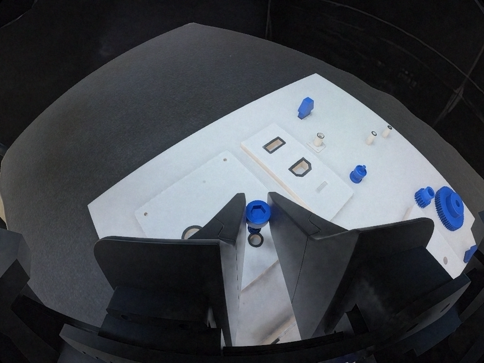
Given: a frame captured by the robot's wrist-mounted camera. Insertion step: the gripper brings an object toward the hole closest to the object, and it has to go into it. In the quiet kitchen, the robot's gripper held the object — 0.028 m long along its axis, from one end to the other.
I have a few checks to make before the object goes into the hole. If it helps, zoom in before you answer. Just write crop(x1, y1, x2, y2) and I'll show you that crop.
crop(200, 200, 300, 300)
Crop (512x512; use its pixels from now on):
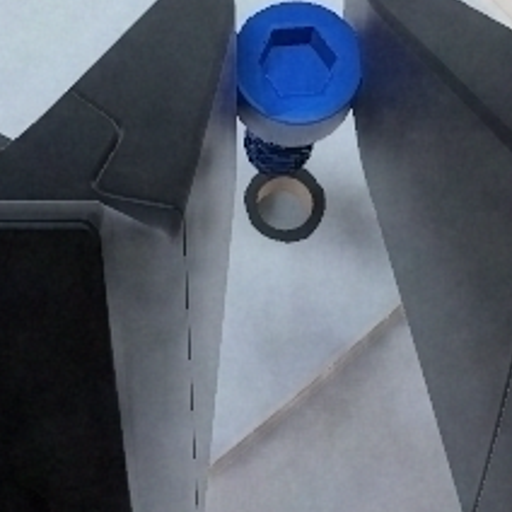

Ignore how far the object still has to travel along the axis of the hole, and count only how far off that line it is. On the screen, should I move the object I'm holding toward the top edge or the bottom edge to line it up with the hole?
top

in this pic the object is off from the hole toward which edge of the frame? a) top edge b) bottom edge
b
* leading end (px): [277, 144]
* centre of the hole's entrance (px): [284, 202]
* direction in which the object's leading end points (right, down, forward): [0.00, 0.49, 0.87]

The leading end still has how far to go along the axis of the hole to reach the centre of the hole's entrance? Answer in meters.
Hard to tell from nearly end-on: about 0.0370 to 0.0540 m. A side view would settle it.
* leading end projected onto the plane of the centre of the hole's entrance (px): [260, 218]
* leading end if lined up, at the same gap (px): [308, 123]
